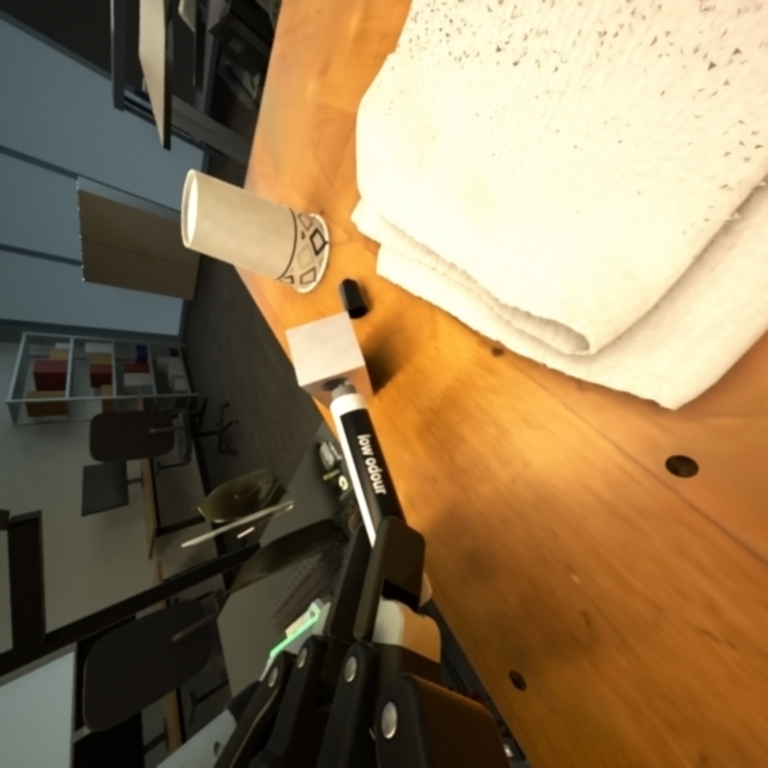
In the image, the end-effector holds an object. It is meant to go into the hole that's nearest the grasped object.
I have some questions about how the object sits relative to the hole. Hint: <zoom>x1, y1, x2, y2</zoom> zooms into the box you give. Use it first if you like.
<zoom>260, 340, 430, 510</zoom>
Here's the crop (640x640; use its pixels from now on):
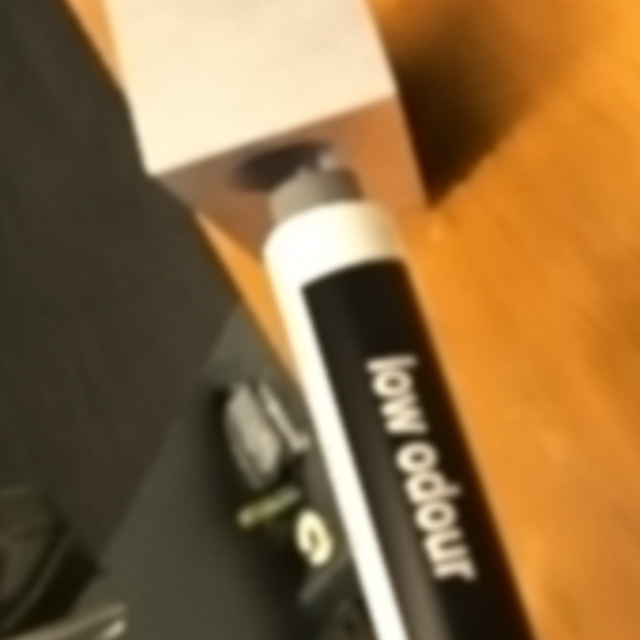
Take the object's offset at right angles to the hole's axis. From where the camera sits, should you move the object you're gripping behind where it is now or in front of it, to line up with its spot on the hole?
Behind
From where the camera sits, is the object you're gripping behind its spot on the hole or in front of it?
In front
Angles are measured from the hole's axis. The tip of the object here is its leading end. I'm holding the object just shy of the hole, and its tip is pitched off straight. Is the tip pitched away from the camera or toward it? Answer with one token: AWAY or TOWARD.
AWAY
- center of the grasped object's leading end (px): (307, 165)
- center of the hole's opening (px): (286, 167)
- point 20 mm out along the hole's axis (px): (323, 291)
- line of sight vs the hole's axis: 70 deg
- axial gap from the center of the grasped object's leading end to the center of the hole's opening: 3 mm
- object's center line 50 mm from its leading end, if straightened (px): (411, 507)
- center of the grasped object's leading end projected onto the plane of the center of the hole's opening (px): (302, 149)
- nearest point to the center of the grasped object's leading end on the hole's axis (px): (291, 183)
